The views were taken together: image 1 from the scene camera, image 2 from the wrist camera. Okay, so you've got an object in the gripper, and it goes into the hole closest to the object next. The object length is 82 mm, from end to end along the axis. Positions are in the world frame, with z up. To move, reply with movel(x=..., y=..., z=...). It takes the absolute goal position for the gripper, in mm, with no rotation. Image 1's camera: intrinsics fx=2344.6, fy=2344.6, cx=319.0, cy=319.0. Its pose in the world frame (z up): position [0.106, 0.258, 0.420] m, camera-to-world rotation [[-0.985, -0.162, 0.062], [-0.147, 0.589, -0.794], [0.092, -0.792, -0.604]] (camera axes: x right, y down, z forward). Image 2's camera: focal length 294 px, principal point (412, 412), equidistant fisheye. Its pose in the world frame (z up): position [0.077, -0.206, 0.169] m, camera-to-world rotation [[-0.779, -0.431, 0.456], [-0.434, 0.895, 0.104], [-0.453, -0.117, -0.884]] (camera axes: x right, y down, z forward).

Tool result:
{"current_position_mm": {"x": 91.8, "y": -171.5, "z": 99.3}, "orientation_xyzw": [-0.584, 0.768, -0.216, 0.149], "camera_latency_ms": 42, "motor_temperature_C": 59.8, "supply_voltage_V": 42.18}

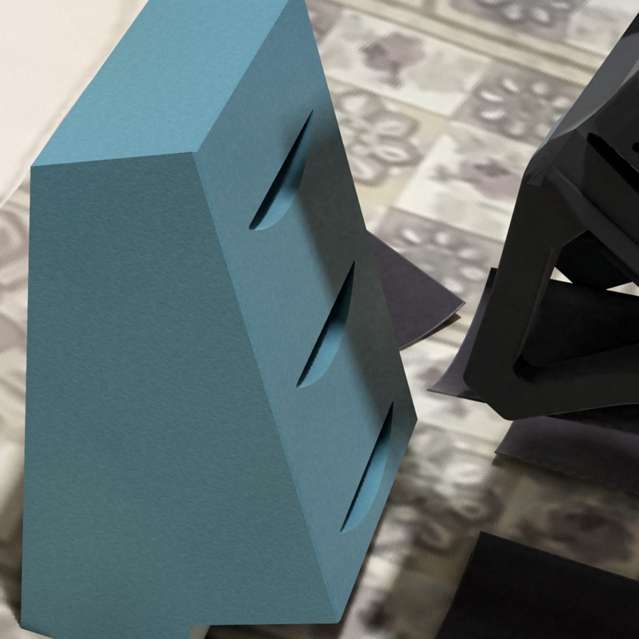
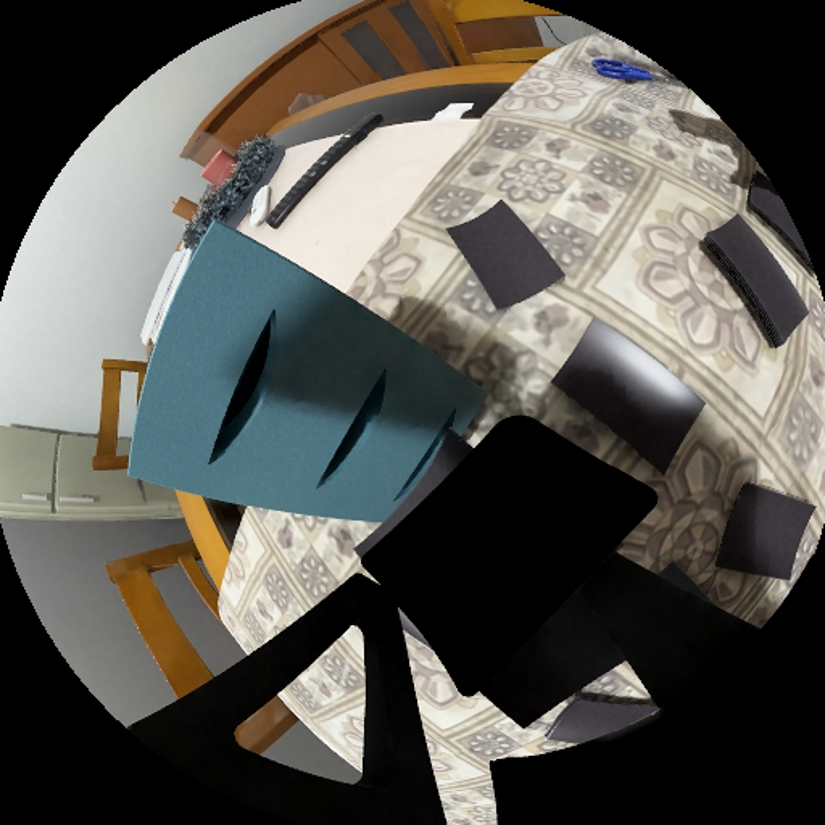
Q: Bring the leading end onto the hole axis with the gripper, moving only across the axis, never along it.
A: movel(x=92.2, y=-172.7, z=100.8)

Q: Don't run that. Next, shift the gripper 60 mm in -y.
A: movel(x=91.8, y=-231.5, z=99.3)
